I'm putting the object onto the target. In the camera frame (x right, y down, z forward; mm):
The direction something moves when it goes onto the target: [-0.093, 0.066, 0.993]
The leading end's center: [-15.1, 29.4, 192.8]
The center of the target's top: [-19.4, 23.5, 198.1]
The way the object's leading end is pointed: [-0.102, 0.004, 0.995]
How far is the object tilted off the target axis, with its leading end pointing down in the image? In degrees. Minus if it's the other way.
-4
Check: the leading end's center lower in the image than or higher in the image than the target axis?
Lower
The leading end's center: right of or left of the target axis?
Right
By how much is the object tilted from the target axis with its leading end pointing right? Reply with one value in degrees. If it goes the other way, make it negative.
-1
